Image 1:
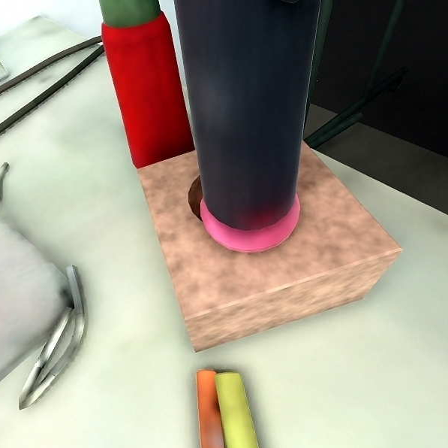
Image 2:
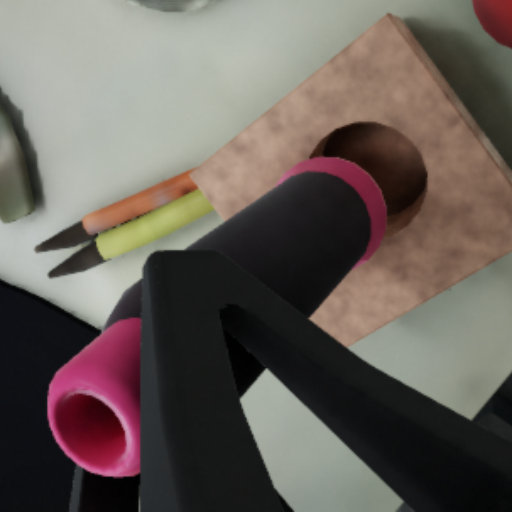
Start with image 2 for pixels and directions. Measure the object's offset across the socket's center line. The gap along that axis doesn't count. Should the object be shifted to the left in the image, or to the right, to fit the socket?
It should be shifted to the right.

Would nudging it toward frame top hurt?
No

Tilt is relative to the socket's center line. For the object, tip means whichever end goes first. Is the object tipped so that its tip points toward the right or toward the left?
Its tip points toward the right.

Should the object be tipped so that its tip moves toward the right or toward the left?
Its tip should move toward the left.
